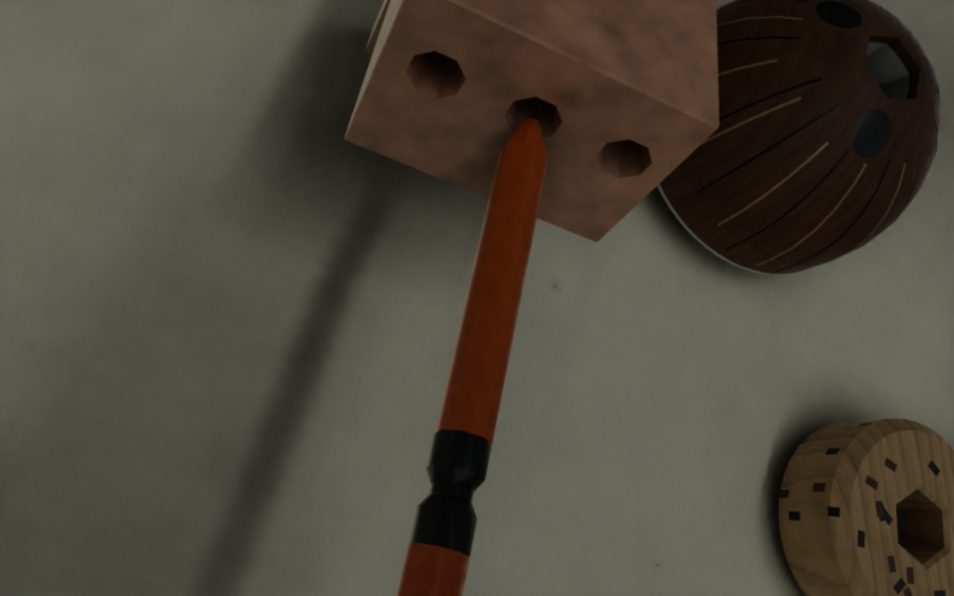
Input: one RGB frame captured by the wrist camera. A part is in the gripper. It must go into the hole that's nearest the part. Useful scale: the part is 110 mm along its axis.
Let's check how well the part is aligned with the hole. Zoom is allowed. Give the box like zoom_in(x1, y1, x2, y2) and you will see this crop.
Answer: zoom_in(380, 30, 670, 320)
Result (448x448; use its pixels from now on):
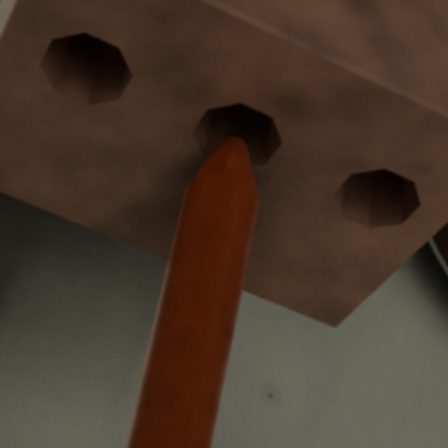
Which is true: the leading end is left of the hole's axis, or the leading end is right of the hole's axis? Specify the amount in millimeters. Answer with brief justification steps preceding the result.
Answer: Leading end at (233, 145), hole at (237, 137)
Gap along the axis ≈ 0.4 mm
Pushed straight in, it lands at (233, 142)
Its miss has a component of 2.6 px left
Scale that way ≈ 10.51 px/mm
Offset = 2.6 / 10.51 = 0.2 mm
Answer: 0.2 mm left
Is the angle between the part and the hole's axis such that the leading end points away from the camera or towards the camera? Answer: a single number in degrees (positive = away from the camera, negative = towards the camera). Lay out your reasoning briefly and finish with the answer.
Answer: If it were straight, the part would be seen about 45° from end-on
It's seen about 50° from end-on
Its back end leans 50 - 45 = 5° away from the camera, so its leading end points towards the camera
Answer: -5
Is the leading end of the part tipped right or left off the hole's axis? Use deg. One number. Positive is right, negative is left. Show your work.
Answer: Leading end at (233, 145)
30 mm back along its center line: (173, 421)
If it were straight, that would be at (191, 406)
The difference has a component of 15.8 px left
At about 12.07 px/mm, that's 15.8 / 12.07 = 1.3 mm
Its back end leans asin(1.3 / 30) = 2° that way, so its leading end points right
Answer: 2
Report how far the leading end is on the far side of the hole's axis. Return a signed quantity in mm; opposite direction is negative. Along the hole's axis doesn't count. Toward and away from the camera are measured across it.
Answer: 0.7
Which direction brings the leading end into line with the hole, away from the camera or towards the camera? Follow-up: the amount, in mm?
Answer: 0.7 mm towards
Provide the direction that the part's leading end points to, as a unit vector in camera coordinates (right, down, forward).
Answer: [0.20, -0.88, 0.44]
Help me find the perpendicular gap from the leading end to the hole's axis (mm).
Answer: 0.7
